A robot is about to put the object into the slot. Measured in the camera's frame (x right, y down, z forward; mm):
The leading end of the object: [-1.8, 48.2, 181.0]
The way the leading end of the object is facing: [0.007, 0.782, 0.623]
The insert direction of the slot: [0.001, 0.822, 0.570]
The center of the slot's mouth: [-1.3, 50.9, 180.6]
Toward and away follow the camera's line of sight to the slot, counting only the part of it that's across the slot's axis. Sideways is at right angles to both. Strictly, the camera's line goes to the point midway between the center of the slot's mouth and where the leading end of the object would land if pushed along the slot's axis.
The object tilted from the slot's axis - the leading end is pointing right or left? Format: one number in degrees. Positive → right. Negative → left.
0
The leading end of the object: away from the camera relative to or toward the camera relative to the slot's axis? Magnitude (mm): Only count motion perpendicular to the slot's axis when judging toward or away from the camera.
Away, 1.9 mm
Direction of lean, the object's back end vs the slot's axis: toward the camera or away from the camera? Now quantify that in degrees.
Toward, 4°
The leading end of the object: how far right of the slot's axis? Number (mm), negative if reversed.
-0.4
